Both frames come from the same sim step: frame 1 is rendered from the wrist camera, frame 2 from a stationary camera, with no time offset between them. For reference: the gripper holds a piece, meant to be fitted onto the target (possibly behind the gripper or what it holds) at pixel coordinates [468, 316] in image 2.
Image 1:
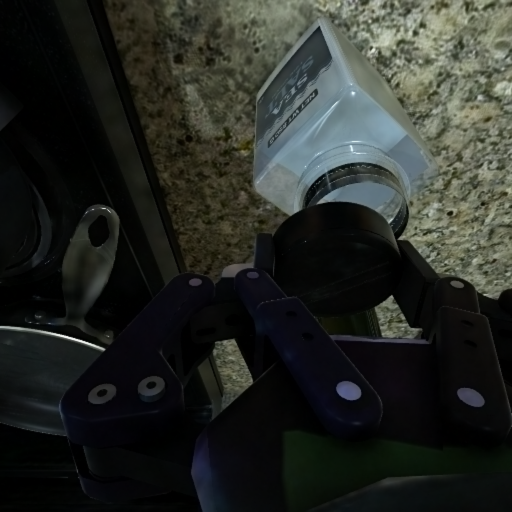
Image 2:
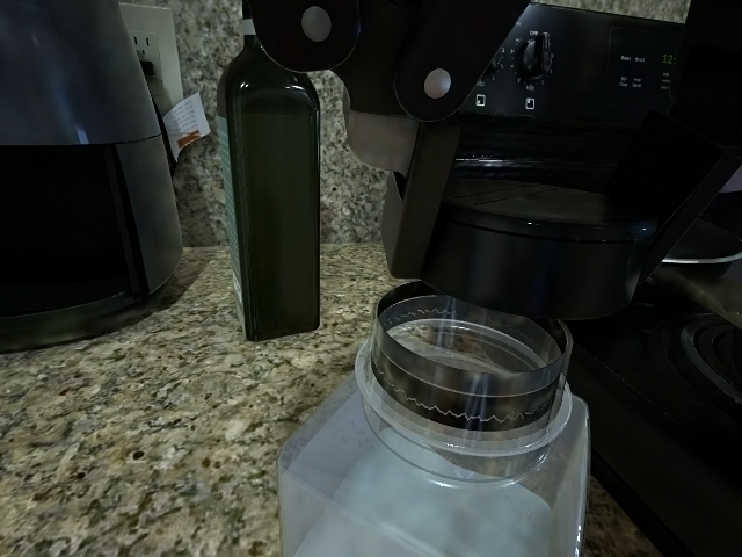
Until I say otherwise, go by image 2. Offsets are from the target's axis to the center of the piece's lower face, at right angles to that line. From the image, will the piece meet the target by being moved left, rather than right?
Yes

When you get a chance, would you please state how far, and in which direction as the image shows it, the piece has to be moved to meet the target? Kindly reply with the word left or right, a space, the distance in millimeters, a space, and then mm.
left 8 mm

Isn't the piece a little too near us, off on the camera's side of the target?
No

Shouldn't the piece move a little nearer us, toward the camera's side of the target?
Yes

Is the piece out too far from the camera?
Yes
